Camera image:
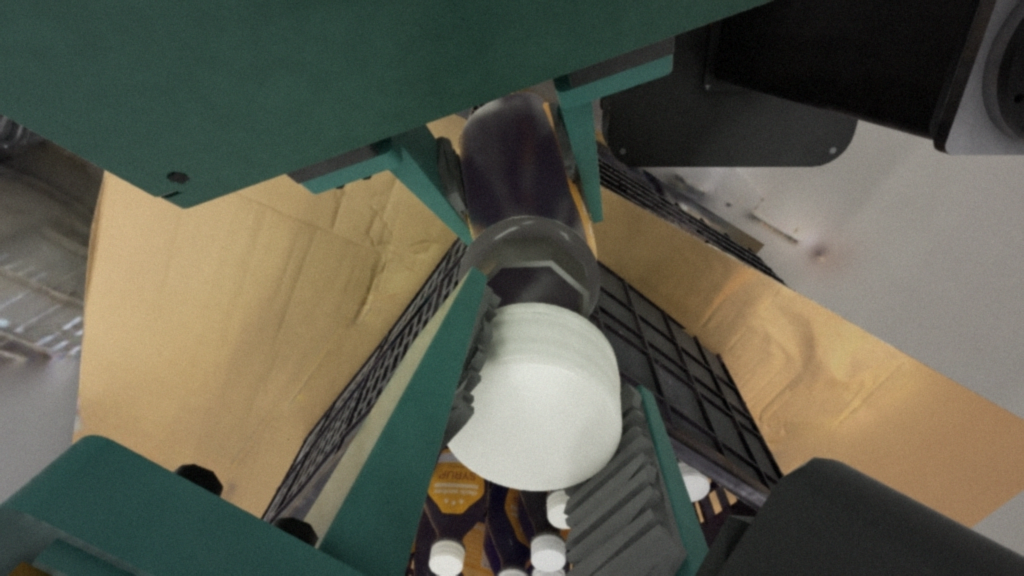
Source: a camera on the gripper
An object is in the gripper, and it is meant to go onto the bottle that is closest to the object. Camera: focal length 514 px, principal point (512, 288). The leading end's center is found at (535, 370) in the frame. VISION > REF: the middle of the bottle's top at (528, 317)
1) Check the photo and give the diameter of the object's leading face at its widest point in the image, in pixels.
163 px
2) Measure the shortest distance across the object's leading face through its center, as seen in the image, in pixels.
128 px
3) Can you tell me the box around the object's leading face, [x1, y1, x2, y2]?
[455, 301, 617, 430]
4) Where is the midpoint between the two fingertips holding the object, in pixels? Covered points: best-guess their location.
(533, 370)
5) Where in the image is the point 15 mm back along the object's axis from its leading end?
(529, 417)
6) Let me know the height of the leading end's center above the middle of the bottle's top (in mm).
11.8 mm
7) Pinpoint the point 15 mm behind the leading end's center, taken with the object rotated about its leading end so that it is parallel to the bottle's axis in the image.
(534, 414)
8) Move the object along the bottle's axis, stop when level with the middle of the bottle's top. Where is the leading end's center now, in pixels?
(535, 342)
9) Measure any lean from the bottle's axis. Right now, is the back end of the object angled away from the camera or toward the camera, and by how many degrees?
Away from the camera, 3 degrees
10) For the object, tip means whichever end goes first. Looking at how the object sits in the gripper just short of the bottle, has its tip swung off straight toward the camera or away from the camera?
Its tip has swung 3° toward the camera.
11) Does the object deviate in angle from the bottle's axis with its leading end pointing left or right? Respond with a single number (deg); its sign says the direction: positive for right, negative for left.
4
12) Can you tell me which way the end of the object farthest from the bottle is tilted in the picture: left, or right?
Left
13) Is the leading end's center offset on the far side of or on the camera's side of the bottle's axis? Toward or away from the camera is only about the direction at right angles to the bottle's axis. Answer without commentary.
far side
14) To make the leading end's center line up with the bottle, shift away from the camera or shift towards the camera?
towards
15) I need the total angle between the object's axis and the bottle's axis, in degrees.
5°
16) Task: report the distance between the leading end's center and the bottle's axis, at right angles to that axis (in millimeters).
7.5 mm
